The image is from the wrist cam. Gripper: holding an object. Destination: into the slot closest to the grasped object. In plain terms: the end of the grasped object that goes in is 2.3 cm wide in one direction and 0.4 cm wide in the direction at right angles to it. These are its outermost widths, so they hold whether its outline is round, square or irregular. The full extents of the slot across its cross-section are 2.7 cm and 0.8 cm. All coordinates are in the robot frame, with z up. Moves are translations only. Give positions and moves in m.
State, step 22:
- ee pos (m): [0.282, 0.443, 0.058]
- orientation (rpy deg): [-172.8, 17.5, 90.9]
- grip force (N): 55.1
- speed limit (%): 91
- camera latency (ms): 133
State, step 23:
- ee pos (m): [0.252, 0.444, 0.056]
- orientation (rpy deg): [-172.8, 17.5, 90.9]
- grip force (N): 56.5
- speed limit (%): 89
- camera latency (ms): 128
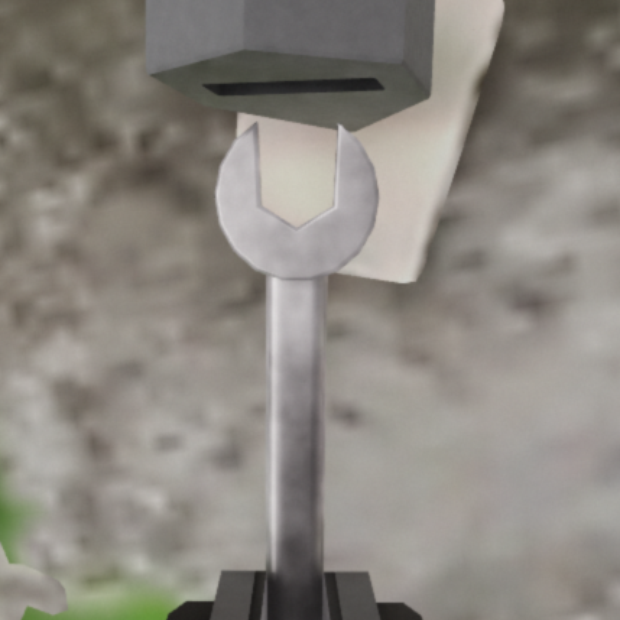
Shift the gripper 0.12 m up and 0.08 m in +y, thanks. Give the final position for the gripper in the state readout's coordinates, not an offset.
[0.252, 0.524, 0.176]
